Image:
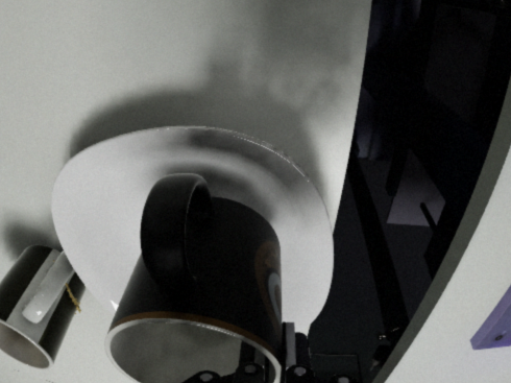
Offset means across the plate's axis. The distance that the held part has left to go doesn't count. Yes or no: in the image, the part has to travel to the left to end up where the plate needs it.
Yes

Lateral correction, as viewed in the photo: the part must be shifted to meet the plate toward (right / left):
Left

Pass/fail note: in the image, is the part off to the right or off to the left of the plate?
Off to the right

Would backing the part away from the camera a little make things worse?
No

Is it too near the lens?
Yes

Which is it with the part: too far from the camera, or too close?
Too close to the camera, 31.7 mm.
